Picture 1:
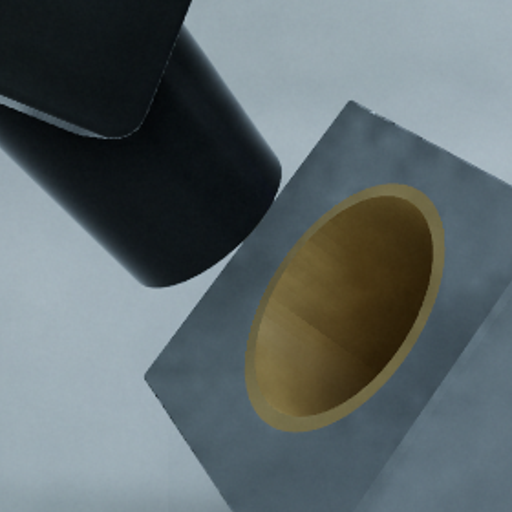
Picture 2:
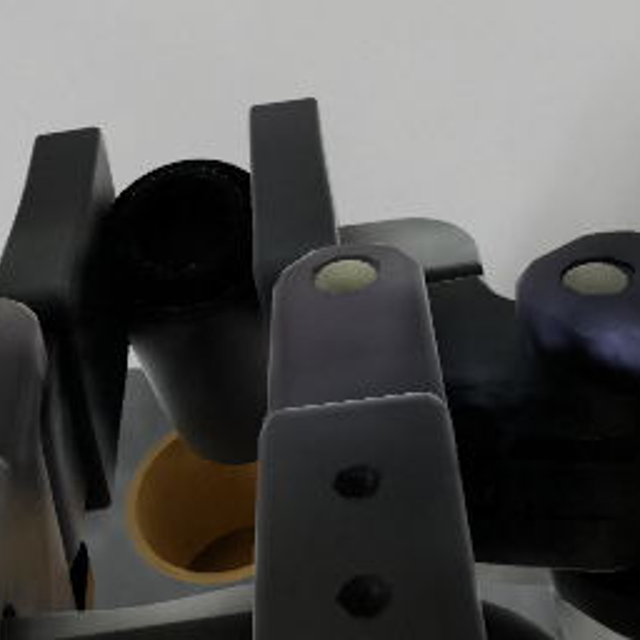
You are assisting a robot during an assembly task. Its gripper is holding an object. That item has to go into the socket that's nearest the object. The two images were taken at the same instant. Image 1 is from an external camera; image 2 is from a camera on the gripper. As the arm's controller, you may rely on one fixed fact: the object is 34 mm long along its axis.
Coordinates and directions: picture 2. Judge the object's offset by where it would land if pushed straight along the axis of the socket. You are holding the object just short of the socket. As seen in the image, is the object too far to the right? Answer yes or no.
Yes

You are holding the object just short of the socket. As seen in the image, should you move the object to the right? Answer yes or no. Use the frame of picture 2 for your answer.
No

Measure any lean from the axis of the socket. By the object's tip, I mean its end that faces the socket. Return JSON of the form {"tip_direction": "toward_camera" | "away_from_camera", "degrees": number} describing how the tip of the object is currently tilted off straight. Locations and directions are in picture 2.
{"tip_direction": "away_from_camera", "degrees": 11}

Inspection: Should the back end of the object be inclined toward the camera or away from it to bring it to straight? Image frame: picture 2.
The back end should be inclined 11° away from the camera.
